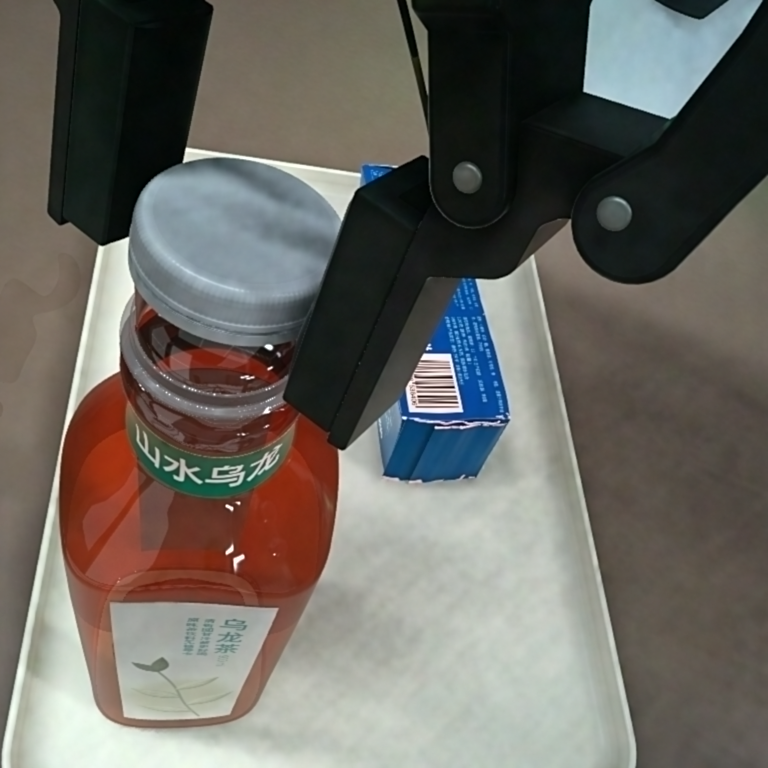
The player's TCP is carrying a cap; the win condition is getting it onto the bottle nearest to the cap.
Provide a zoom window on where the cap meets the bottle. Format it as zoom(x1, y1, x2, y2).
zoom(50, 110, 380, 440)
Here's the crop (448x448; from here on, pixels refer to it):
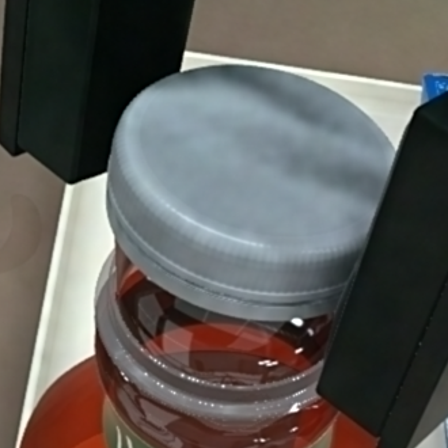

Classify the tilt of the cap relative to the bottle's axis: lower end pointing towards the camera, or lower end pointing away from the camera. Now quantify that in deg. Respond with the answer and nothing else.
Towards, 5.5°

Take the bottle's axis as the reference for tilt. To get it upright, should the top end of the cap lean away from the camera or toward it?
toward

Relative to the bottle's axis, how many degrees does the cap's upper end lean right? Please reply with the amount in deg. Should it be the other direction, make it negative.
2.9

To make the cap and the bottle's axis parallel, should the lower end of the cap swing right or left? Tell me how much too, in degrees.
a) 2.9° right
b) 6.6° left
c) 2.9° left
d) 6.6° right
a

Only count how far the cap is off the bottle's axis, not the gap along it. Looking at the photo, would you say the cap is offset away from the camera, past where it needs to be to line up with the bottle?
Yes

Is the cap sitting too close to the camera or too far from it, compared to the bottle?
Too far

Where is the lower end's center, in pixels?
(254, 213)

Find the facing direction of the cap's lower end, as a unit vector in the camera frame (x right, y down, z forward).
[-0.28, 0.61, 0.74]

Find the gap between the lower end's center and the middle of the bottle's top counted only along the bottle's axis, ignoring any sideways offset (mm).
5.0 mm

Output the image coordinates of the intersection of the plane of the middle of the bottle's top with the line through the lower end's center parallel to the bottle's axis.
(251, 236)
